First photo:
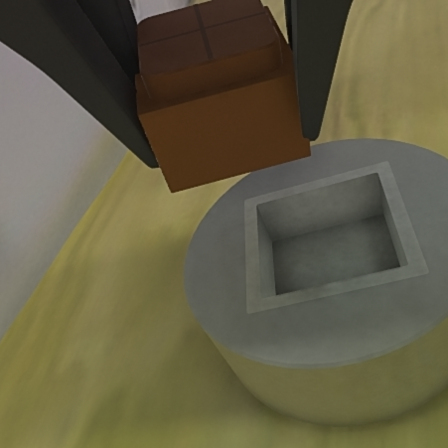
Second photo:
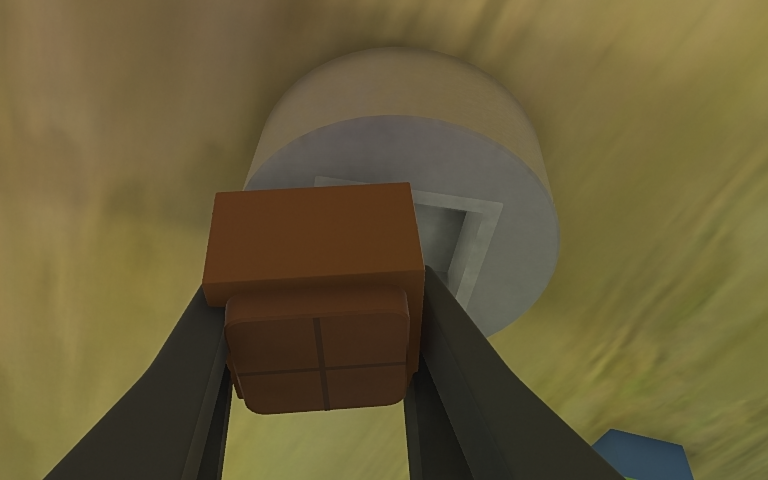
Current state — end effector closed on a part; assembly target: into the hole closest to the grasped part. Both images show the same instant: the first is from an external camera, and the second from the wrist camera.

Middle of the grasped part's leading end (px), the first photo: (229, 134)
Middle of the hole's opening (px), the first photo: (323, 231)
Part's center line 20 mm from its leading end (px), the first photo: (208, 50)
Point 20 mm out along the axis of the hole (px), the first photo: (303, 164)
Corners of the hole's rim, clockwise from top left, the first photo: (256, 204), (377, 172), (408, 265), (261, 298)
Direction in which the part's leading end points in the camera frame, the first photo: [0.16, 0.60, 0.79]
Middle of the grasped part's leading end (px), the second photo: (320, 253)
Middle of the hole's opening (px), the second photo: (395, 257)
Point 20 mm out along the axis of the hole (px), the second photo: (392, 325)
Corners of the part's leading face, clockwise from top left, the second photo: (214, 192), (410, 181), (405, 302), (245, 313)
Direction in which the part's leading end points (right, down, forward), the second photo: [-0.08, -0.72, 0.69]
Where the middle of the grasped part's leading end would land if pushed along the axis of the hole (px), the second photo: (332, 183)
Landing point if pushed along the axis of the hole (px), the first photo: (256, 199)
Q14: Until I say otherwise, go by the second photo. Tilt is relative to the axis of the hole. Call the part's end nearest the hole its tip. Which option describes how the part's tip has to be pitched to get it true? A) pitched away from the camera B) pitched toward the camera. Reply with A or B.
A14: A
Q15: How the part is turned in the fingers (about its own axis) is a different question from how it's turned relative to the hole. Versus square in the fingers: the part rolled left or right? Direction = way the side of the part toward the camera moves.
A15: Left
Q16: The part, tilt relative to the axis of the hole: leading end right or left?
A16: Left
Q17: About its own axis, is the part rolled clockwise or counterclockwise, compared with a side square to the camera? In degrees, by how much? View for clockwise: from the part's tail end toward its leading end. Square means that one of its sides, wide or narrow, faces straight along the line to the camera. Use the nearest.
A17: Counterclockwise, 3°
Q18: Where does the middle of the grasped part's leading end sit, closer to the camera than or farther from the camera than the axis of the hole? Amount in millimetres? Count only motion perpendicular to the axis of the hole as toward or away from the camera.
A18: Closer, 19 mm
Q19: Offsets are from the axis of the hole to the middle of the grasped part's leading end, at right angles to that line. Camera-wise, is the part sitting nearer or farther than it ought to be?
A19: nearer
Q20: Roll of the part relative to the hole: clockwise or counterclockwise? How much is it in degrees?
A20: Counterclockwise, 9°
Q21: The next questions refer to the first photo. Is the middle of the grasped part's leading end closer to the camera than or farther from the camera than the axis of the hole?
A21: Farther
